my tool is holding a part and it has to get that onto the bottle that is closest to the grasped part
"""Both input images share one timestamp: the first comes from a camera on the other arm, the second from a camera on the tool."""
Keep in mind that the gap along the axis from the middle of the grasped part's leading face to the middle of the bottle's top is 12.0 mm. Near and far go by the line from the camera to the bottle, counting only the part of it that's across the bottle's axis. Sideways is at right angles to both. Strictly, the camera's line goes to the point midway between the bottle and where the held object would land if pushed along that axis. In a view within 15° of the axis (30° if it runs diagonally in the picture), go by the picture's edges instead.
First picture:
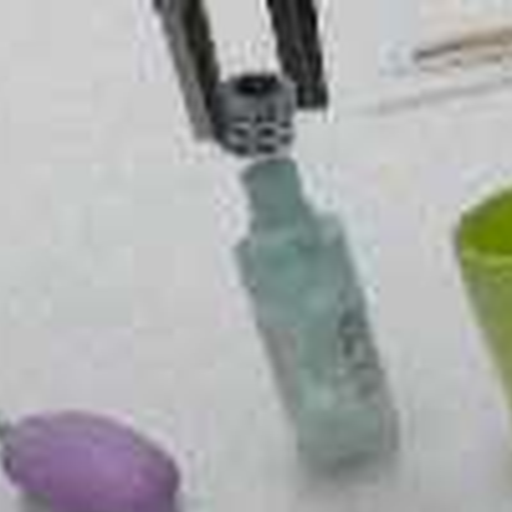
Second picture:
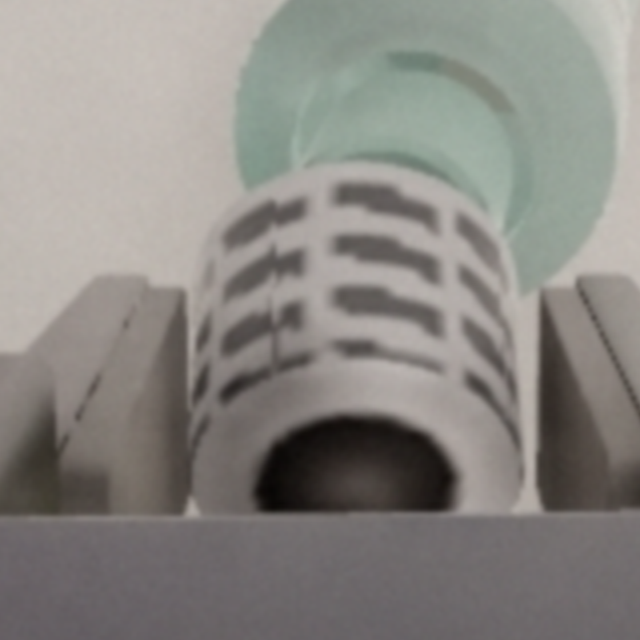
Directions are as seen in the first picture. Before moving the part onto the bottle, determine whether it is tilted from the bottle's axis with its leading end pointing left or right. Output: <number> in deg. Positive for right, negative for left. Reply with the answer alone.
-14
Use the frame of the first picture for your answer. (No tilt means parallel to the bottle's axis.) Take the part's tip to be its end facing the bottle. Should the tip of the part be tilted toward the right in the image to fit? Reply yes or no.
yes
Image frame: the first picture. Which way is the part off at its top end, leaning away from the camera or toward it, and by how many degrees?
Toward the camera, 13°
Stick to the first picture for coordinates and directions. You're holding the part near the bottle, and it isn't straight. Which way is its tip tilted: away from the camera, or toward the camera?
away
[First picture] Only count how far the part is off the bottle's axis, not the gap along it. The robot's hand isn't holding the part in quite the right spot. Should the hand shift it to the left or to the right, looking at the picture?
It should shift it to the right.
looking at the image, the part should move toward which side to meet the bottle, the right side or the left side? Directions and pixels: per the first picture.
the right side
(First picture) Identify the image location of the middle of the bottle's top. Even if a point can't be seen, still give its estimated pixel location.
(266, 167)
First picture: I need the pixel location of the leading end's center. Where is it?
(256, 139)
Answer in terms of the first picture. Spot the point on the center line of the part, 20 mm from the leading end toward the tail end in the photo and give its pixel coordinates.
(257, 93)
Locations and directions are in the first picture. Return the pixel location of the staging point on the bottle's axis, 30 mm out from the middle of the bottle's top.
(245, 94)
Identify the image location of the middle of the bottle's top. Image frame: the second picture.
(384, 241)
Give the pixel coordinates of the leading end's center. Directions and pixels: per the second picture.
(355, 293)
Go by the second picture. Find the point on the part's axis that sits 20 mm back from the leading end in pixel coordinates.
(356, 458)
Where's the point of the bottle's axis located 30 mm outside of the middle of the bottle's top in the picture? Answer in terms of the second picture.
(330, 379)
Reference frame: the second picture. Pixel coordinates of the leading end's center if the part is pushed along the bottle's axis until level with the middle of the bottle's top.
(375, 244)
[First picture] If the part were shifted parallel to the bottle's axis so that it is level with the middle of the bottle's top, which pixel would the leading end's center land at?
(265, 168)
